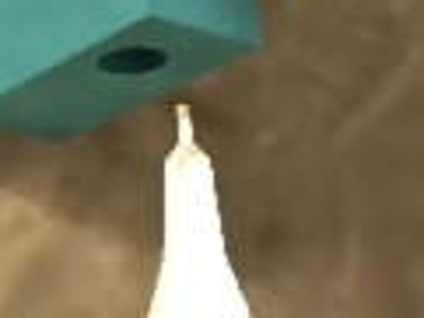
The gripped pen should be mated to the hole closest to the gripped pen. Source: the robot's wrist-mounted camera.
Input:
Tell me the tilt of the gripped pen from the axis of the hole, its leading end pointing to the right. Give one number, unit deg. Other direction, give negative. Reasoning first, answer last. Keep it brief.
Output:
Leading end at (183, 106)
20 mm back along its center line: (194, 250)
If it were straight, that would be at (196, 246)
The difference has a component of 2.7 px to the left
At about 7.57 px/mm, that's 2.7 / 7.57 = 0.4 mm
Its tail end leans asin(0.4 / 20) = 1° that way, so its leading end points to the right
Final answer: 1

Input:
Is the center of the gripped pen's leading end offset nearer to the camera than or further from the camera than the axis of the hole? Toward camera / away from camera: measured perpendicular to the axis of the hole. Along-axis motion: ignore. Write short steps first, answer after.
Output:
Leading end at (183, 106), hole at (132, 61)
Gap along the axis ≈ 5.6 mm
Pushed straight in, it lands at (179, 68)
Its miss has a component of 11.5 px further from the camera
Scale that way ≈ 2.74 px/mm
Offset = 11.5 / 2.74 = 4.2 mm
Final answer: Further
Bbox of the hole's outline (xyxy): [97, 47, 167, 74]
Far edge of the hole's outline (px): (134, 74)
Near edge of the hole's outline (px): (130, 47)
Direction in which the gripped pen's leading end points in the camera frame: [-0.03, -0.94, 0.33]
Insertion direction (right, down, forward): [-0.03, -0.90, 0.44]
